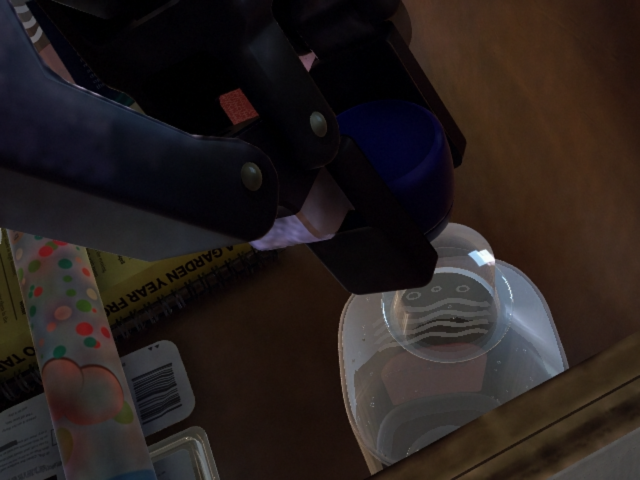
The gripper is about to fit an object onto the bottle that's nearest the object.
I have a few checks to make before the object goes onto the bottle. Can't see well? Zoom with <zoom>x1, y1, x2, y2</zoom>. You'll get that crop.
<zoom>210, 40, 550, 380</zoom>
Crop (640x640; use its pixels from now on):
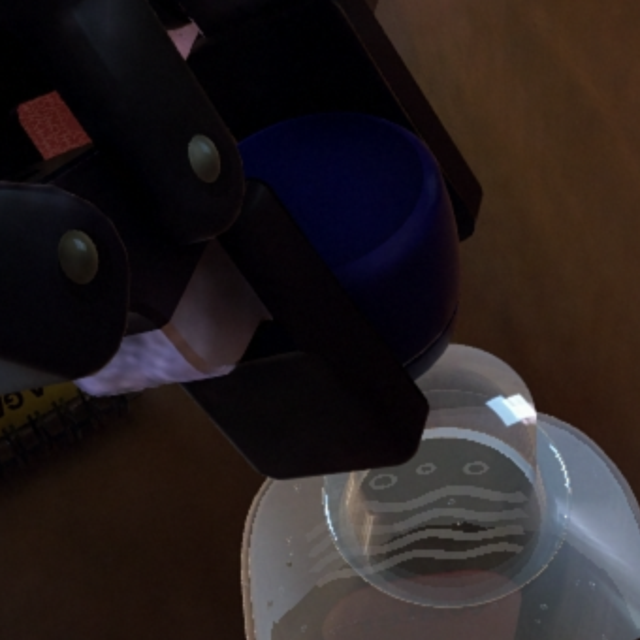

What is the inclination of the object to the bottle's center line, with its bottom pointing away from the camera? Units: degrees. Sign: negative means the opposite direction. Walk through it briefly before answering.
Bottom at (343, 320)
20 mm back along its center line: (309, 202)
If it were straight, that would be at (327, 210)
The difference has a component of 10.1 px farther from the camera
At about 6.69 px/mm, that's 10.1 / 6.69 = 1.5 mm
Its back end leans asin(1.5 / 20) = 4° that way, so its bottom points closer to the camera
Answer: -4

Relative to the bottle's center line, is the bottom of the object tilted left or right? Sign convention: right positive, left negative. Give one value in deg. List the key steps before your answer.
Bottom at (343, 320)
20 mm back along its center line: (309, 202)
If it were straight, that would be at (327, 210)
The difference has a component of 17.4 px left
At about 9.13 px/mm, that's 17.4 / 9.13 = 1.9 mm
Its back end leans asin(1.9 / 20) = 5° that way, so its bottom points right
Answer: 5

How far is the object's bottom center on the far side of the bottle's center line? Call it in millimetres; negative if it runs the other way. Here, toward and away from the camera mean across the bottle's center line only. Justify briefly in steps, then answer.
Bottom at (343, 320), bottle at (441, 417)
Gap along the axis ≈ 9.9 mm
Pushed straight on, it lands at (349, 367)
Its miss has a component of 58.1 px farther from the camera
Scale that way ≈ 6.54 px/mm
Offset = 58.1 / 6.54 = 8.9 mm
Answer: 8.9

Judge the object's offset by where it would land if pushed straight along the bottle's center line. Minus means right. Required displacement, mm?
-10.9 mm

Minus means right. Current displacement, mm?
10.9 mm

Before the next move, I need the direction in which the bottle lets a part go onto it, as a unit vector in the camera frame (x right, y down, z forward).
[0.18, 0.57, 0.80]

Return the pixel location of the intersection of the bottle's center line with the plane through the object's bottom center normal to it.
(439, 371)

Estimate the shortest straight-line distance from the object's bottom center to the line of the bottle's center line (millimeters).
14.0 mm
